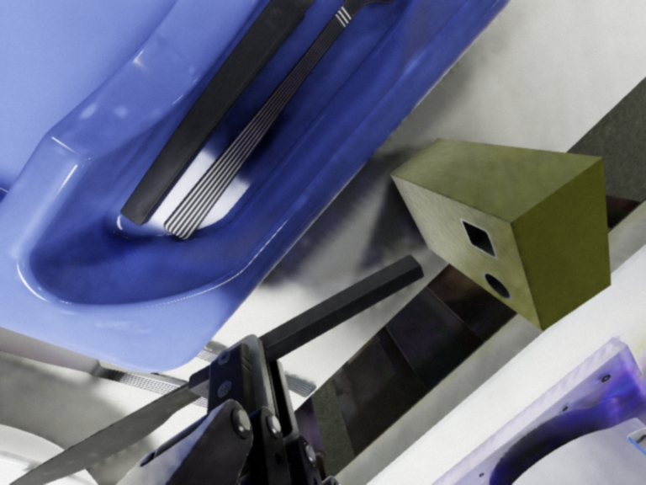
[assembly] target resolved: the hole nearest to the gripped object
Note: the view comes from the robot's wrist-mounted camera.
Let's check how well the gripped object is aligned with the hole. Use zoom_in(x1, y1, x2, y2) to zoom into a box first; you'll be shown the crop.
zoom_in(360, 160, 520, 320)
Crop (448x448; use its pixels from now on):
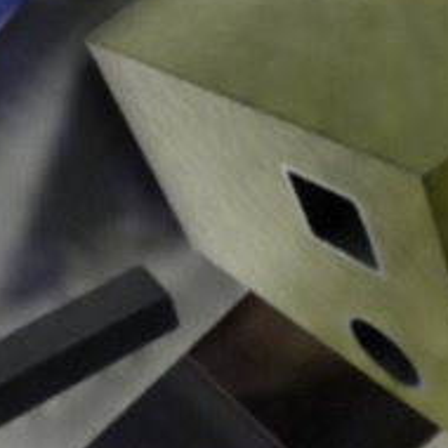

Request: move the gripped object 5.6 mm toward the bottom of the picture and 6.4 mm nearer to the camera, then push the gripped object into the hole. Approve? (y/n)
No. Tilt the gripped object's tail end 6° toward the bottom of the picture and 2° further from the camera, pivoting on its leading end. Turn it 7° anticlockwise, as seen from its tail end. Then make that move, and push it straight in.
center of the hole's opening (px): (332, 220)
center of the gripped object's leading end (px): (161, 294)
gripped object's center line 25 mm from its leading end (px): (20, 373)
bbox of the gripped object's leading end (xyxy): [140, 260, 182, 328]
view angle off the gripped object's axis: 78°
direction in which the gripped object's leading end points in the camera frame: [0.87, -0.50, -0.04]
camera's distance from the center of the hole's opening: 12.5 cm
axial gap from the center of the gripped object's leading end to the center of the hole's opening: 24.3 mm
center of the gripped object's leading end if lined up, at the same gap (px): (192, 320)
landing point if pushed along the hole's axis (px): (292, 200)
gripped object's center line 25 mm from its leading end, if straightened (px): (29, 388)
